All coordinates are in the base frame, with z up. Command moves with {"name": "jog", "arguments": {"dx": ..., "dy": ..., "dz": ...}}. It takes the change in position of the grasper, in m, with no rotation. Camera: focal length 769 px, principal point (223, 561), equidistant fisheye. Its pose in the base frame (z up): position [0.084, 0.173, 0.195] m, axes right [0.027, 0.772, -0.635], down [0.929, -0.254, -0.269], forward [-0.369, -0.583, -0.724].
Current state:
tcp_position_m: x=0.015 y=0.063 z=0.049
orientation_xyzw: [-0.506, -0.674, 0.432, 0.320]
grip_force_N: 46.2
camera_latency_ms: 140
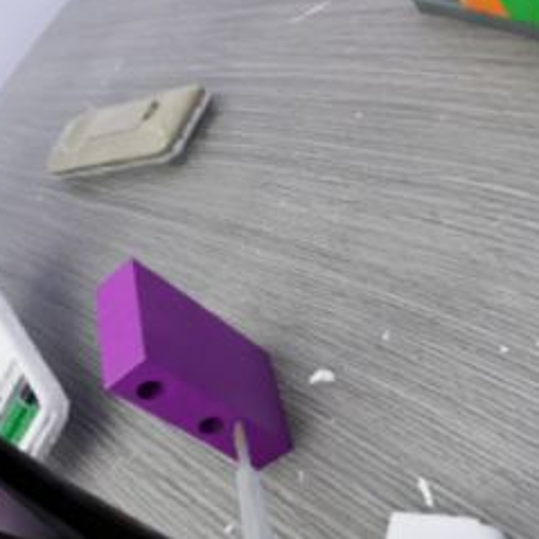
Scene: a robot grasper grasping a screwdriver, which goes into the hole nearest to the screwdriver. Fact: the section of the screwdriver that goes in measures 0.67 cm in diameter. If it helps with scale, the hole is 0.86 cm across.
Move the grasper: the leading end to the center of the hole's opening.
{"name": "jog", "arguments": {"dx": 0.000, "dy": -0.007, "dz": 0.005}}
